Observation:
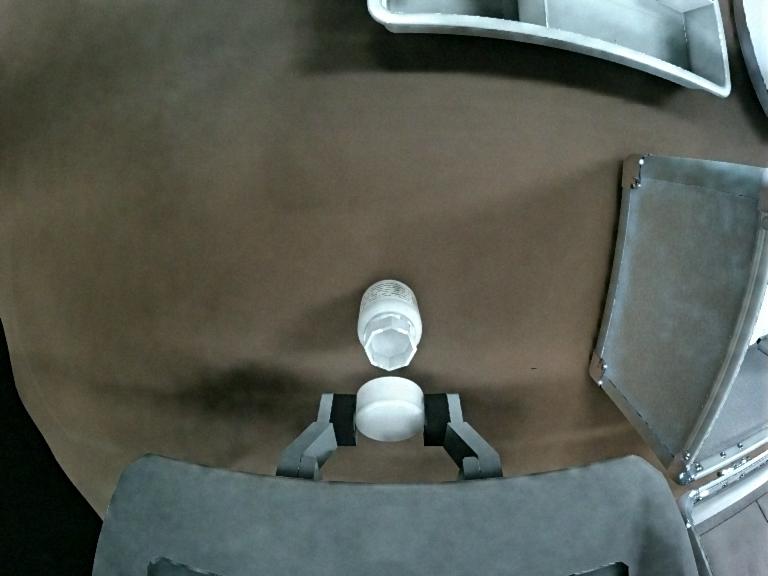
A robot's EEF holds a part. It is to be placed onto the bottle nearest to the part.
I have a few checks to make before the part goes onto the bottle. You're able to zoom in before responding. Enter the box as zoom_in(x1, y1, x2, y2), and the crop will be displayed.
zoom_in(310, 280, 480, 450)
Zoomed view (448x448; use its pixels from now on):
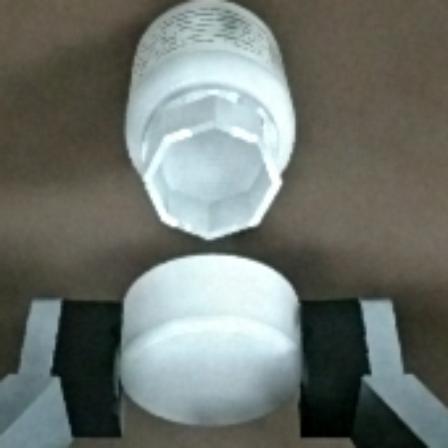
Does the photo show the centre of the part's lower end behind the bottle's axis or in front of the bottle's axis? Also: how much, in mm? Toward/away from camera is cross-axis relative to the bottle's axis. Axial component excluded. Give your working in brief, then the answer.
Leading end at (211, 311), bottle at (212, 181)
Gap along the axis ≈ 17.1 mm
Pushed straight on, it lands at (209, 255)
Its miss has a component of 73.4 px away from the viewer
Scale that way ≈ 4.67 px/mm
Offset = 73.4 / 4.67 = 15.7 mm
Answer: 15.7 mm behind
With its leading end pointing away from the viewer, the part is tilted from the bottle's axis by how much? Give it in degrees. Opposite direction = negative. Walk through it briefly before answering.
Leading end at (211, 311)
10 mm back along its center line: (211, 359)
If it were straight, that would be at (212, 349)
The difference has a component of 10.3 px away from the viewer
At about 4.65 px/mm, that's 10.3 / 4.65 = 2.2 mm
Its rear end leans asin(2.2 / 10) = 13° that way, so its leading end points toward the viewer
Answer: -13
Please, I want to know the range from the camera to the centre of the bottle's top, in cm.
16.5 cm
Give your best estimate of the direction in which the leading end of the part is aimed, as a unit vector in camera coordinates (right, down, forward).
[0.00, -0.54, 0.84]
